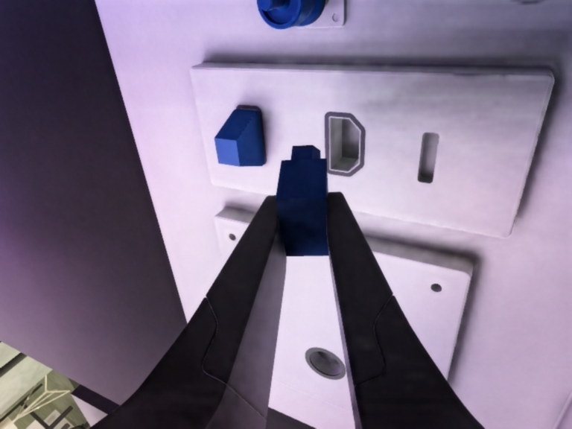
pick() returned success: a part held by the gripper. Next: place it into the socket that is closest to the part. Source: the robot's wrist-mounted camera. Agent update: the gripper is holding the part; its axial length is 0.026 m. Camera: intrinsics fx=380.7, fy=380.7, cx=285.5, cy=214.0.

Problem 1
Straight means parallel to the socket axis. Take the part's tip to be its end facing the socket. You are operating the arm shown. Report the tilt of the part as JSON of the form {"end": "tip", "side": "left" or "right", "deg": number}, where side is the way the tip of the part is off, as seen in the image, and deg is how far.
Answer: {"end": "tip", "side": "left", "deg": 21.7}

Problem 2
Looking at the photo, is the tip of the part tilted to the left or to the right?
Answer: To the left.

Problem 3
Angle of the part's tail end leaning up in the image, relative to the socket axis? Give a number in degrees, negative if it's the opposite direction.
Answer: -10.4

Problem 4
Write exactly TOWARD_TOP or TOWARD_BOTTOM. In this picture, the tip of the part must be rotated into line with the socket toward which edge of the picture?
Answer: TOWARD_BOTTOM

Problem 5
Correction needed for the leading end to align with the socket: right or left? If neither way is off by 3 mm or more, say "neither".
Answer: right

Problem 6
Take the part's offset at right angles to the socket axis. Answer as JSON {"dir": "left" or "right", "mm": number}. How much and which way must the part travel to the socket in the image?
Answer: {"dir": "right", "mm": 5}

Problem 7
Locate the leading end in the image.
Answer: [308, 168]

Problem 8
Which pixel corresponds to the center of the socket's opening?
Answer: [344, 146]

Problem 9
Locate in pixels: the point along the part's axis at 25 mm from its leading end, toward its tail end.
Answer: [304, 226]

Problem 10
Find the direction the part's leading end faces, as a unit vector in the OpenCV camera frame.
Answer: [0.08, -0.69, 0.72]

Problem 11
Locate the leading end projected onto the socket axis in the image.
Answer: [322, 169]

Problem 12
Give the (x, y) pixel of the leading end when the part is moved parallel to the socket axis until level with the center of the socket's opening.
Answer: [331, 145]

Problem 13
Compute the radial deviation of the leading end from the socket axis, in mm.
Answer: 5 mm
